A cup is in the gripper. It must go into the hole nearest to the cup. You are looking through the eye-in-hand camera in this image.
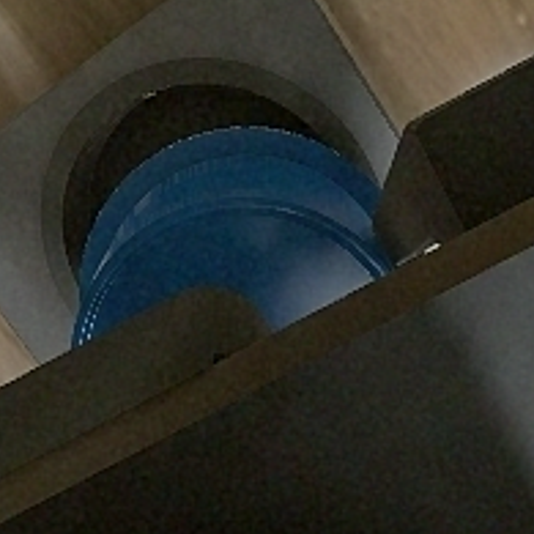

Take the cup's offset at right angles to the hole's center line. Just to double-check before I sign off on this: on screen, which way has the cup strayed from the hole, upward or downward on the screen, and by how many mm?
Downward, 8.8 mm
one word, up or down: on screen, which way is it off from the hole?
down
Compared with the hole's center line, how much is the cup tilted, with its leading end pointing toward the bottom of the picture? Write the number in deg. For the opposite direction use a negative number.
+6.2
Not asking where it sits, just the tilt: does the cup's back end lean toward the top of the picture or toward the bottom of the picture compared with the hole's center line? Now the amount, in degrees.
Up, 6.2°
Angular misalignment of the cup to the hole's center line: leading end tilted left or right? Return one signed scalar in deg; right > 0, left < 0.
-10.7
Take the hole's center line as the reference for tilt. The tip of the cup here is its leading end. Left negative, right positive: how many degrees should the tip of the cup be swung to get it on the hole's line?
10.7°
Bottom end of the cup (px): (248, 290)
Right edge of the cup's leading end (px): (410, 292)
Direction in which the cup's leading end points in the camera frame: [-0.02, -0.14, 0.99]
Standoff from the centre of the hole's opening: 11.1 mm
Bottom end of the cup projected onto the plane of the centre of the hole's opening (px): (256, 274)
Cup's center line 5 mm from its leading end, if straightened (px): (244, 299)
